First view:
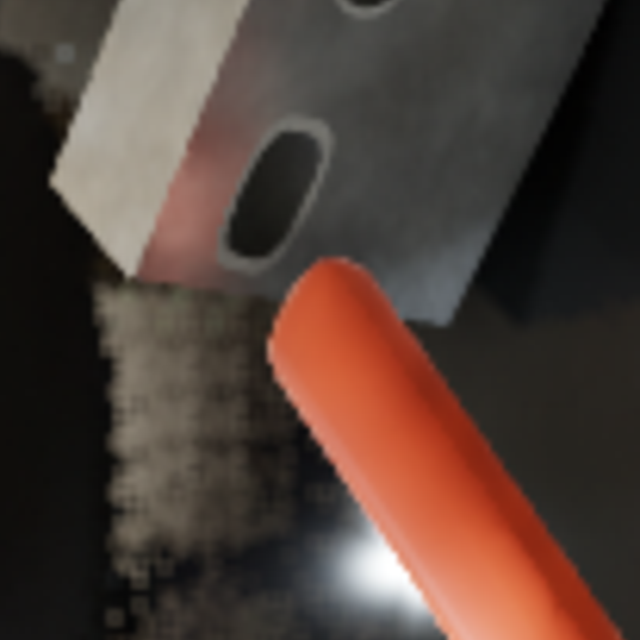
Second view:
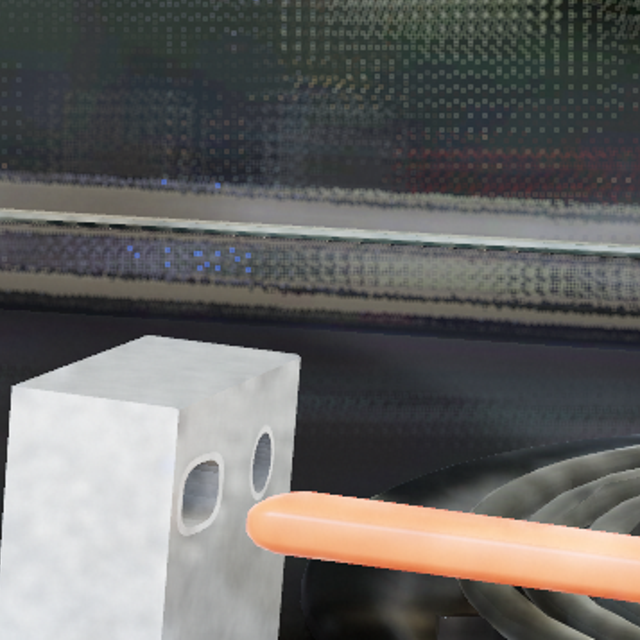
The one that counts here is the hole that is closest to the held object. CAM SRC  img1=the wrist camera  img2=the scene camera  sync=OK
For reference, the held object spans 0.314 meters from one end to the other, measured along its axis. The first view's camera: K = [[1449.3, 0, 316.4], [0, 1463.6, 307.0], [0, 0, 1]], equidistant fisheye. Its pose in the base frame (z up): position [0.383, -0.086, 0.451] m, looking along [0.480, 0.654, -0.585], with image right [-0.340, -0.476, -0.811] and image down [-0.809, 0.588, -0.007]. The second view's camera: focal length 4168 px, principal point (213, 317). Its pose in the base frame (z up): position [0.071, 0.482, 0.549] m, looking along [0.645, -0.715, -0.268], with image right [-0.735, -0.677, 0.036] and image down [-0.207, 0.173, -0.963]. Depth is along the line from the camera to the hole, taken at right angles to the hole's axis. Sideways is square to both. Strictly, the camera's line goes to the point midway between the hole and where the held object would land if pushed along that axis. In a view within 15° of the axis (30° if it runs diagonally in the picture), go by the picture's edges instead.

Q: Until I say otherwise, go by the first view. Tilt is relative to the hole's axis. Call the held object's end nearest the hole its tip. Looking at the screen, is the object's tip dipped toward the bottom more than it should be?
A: No
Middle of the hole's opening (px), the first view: (274, 195)
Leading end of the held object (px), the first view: (303, 295)
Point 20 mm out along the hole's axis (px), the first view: (357, 274)
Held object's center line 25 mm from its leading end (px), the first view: (396, 434)
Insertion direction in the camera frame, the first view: [-0.50, -0.50, 0.70]
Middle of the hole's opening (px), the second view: (200, 493)
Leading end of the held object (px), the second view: (258, 517)
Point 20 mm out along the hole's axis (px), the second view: (324, 510)
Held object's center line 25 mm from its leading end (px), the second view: (408, 538)
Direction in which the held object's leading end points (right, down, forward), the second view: [-0.90, -0.10, 0.43]
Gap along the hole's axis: 1.18 cm
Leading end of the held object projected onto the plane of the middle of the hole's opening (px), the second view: (184, 507)
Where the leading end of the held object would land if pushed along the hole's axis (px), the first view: (257, 249)

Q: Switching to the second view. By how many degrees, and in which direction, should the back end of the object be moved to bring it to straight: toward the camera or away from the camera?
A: 8.0°, away from the camera

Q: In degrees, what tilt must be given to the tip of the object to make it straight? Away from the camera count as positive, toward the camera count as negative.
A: -8.0°

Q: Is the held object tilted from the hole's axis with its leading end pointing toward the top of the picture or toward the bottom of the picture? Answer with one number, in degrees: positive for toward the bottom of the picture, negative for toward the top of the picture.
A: 0.4
